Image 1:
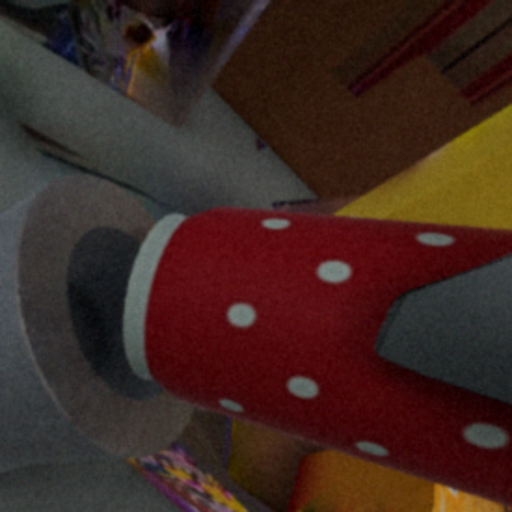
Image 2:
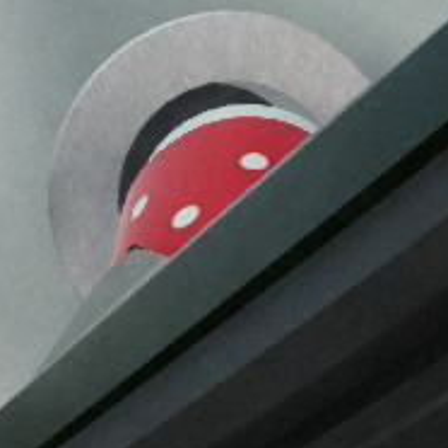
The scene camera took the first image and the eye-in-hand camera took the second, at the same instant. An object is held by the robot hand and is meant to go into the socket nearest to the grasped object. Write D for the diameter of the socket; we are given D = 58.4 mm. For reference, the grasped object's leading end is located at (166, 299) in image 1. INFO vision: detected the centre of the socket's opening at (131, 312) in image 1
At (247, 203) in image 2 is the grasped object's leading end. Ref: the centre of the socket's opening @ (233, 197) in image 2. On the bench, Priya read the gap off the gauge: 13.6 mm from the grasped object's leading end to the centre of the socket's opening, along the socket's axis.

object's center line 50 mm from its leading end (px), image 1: (339, 334)
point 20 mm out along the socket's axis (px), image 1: (182, 296)
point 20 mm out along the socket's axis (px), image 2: (247, 206)
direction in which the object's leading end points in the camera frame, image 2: [-0.04, -0.51, 0.86]
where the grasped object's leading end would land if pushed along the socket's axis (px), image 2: (237, 197)
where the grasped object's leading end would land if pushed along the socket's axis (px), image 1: (132, 311)
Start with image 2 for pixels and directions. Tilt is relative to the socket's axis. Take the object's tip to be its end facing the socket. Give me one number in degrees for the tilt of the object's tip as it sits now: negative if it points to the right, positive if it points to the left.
-8.9°
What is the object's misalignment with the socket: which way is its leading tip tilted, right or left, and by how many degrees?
Right, 8.9 degrees
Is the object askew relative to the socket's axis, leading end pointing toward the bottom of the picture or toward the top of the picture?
up
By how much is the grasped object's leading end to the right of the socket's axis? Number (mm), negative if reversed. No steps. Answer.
1
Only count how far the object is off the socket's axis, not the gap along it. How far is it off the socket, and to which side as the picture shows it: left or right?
1 mm to the right
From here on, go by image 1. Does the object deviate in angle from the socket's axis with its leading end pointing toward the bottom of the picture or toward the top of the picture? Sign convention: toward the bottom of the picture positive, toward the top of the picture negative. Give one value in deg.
-26.5
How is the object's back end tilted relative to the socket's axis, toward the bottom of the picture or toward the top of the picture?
down
